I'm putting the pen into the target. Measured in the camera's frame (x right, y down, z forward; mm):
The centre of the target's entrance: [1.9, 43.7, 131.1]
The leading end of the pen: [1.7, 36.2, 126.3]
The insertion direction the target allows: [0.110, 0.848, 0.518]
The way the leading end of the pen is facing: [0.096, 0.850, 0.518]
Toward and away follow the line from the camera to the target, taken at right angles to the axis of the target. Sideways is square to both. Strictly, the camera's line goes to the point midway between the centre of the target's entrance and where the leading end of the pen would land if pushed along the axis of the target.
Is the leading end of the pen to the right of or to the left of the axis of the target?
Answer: right
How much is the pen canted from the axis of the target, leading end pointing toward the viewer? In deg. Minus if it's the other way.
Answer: 0
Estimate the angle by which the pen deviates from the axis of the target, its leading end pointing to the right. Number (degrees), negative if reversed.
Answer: -1
